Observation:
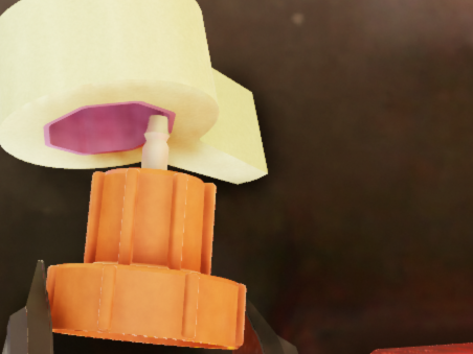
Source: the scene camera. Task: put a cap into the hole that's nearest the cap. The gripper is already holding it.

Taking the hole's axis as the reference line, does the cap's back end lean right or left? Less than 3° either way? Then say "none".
left

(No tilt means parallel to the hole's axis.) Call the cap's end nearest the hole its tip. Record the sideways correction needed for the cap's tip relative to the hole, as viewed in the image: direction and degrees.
Left, 13°

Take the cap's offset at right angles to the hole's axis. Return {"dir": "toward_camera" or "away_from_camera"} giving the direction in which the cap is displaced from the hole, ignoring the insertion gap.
{"dir": "toward_camera"}

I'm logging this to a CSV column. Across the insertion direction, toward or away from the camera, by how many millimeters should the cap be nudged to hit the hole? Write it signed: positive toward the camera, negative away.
-12.1

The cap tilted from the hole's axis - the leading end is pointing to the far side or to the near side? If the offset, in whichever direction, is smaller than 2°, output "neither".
near side
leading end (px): (158, 117)
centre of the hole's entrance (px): (109, 129)
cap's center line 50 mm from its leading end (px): (145, 270)
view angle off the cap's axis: 75°
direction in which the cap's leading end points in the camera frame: [0.10, -0.96, 0.27]
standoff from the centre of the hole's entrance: 3.0 mm
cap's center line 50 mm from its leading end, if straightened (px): (180, 266)
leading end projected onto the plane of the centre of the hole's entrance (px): (157, 109)
